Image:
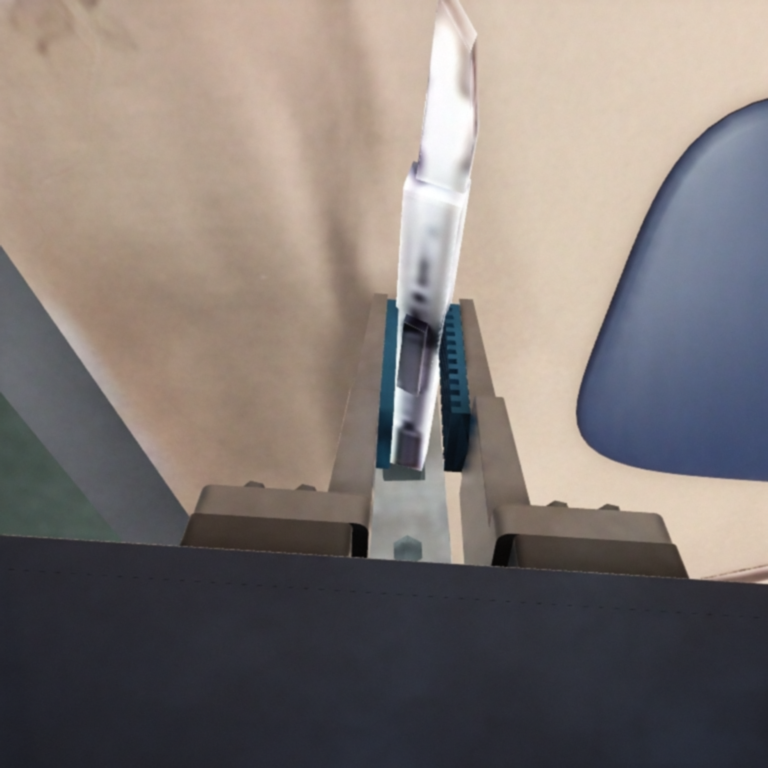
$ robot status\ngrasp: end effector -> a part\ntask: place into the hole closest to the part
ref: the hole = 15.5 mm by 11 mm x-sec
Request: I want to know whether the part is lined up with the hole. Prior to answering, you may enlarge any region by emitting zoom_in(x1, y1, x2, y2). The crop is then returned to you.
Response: zoom_in(330, 330, 490, 490)
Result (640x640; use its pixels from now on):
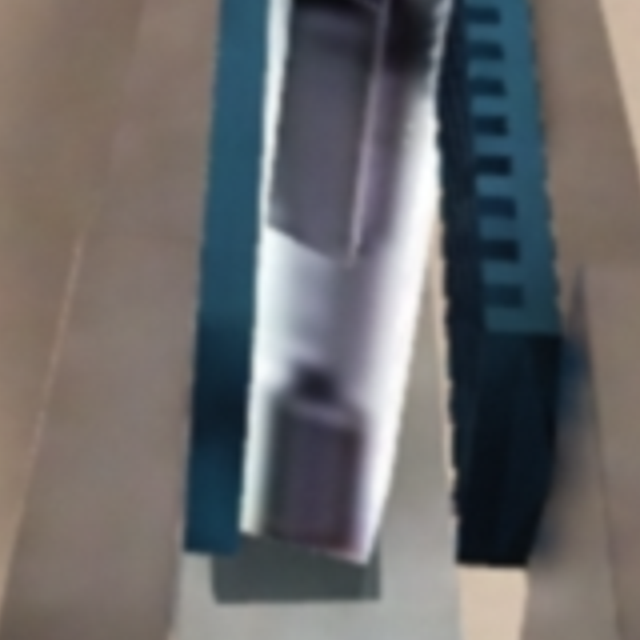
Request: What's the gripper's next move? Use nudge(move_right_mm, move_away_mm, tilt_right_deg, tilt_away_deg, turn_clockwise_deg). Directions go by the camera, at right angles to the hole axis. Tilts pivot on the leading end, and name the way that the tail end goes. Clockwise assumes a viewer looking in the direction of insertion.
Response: nudge(-0.5, -0.4, -1, 1, -17)
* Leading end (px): (304, 509)
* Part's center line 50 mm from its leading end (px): (345, 198)
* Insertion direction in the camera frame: [-0.02, 0.56, 0.83]
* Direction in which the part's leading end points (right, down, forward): [-0.03, 0.55, 0.83]
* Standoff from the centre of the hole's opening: 6.8 mm
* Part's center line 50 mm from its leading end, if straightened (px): (335, 190)
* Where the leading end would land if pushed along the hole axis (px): (300, 544)
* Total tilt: 1 degree
